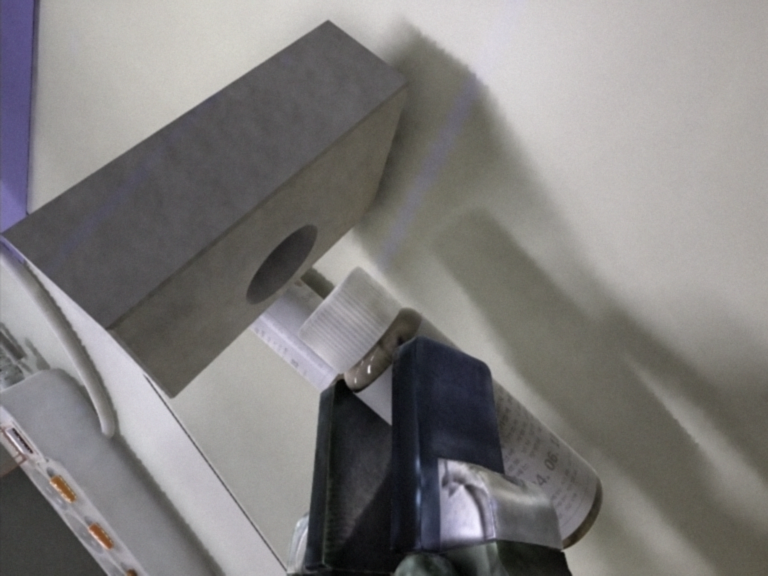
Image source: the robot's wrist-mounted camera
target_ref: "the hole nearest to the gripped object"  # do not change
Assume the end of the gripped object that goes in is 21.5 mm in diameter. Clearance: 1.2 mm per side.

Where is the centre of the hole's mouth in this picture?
(283, 265)

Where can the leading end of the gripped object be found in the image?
(326, 298)

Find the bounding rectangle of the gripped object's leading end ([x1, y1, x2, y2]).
[295, 264, 357, 334]

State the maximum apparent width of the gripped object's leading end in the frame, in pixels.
93 px

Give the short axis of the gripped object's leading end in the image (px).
3 px

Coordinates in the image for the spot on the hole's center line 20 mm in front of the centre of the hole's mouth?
(348, 319)

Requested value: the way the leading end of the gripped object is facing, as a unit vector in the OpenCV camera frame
[-0.74, -0.66, -0.10]

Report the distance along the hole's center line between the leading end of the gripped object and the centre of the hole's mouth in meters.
0.0134 m

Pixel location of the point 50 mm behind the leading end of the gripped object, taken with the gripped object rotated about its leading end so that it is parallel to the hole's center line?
(502, 446)

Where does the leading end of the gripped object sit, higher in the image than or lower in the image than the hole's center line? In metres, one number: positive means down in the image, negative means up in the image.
-0.0005

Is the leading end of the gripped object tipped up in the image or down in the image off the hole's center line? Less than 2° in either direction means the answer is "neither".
neither

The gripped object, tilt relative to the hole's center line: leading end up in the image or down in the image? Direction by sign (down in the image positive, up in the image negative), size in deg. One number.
-1

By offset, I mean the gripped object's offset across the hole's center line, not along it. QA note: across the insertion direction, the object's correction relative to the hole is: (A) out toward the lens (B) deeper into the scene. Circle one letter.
B

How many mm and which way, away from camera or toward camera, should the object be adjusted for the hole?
1.8 mm away from the camera.

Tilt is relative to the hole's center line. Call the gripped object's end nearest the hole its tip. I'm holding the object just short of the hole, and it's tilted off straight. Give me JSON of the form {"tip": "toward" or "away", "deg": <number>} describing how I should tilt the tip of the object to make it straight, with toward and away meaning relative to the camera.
{"tip": "away", "deg": 13}

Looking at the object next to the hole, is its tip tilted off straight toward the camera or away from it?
Its tip is tilted off toward the camera.
